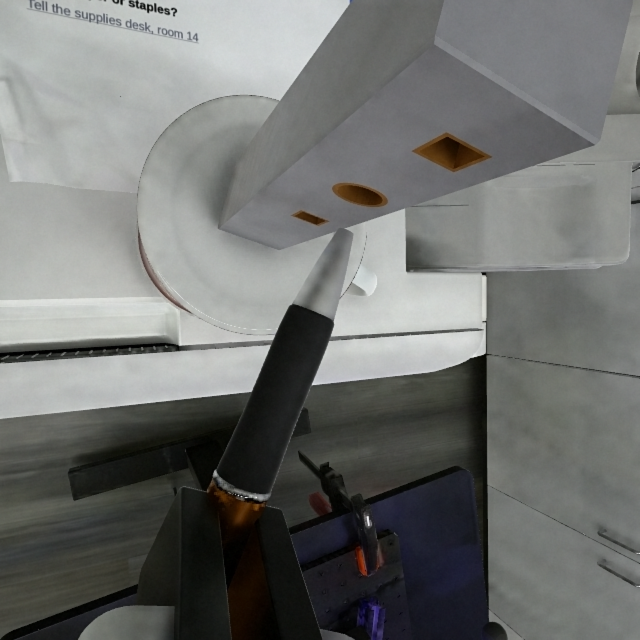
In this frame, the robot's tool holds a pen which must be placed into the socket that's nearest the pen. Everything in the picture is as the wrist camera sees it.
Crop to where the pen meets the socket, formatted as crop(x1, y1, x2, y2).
crop(210, 120, 450, 360)
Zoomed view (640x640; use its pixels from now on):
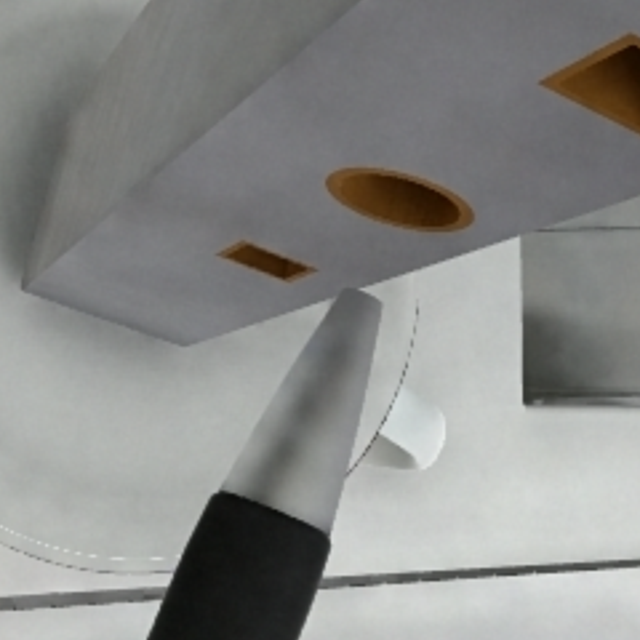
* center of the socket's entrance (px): (399, 201)
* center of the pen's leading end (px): (362, 297)
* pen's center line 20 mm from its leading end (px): (264, 535)
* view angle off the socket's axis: 70 degrees
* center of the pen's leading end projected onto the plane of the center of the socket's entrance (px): (389, 200)
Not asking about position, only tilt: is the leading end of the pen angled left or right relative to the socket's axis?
right
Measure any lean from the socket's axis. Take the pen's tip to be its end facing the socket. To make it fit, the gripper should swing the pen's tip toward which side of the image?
Left
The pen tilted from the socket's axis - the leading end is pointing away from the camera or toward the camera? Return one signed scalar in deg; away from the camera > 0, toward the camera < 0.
0
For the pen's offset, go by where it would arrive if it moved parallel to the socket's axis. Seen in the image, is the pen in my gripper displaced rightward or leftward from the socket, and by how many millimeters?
Leftward, 1 mm
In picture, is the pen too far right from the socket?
No
